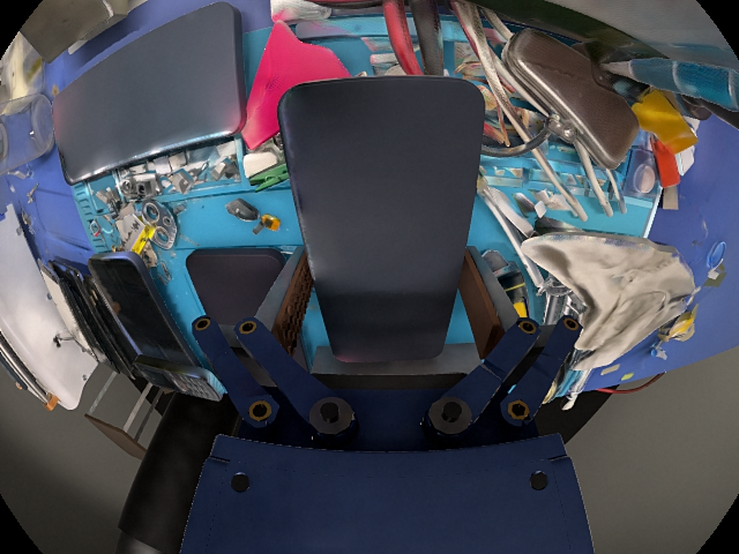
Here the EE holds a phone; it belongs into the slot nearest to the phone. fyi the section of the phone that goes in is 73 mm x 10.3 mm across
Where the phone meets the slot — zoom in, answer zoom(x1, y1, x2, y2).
zoom(70, 50, 520, 500)
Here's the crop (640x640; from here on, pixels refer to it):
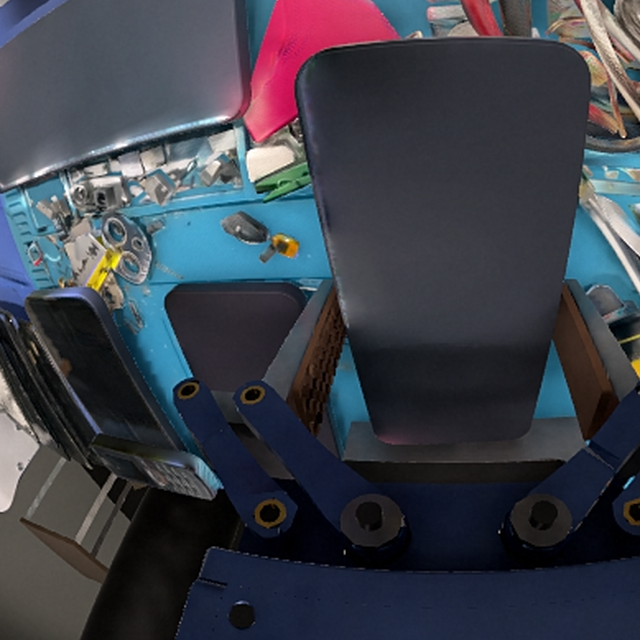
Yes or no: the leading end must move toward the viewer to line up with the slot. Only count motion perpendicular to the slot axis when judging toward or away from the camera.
Yes
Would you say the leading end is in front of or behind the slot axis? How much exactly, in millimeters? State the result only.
19.2 mm behind
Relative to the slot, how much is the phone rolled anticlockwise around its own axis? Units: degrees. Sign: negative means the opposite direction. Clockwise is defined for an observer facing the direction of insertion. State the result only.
1.4
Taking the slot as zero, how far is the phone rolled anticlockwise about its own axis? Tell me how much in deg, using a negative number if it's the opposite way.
1.4
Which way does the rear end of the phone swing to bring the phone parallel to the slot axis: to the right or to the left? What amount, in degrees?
0.6° left
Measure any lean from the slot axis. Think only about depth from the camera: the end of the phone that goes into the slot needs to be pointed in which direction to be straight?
Toward the camera
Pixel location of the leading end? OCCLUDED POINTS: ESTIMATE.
x=452, y=435
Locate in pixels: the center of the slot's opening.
x=482, y=473
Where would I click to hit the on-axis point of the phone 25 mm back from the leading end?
x=452, y=406
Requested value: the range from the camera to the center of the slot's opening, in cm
19.8 cm
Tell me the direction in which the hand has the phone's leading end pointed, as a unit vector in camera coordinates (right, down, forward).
[0.06, 0.73, 0.68]
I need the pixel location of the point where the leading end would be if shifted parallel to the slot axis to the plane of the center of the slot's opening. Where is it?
x=452, y=441
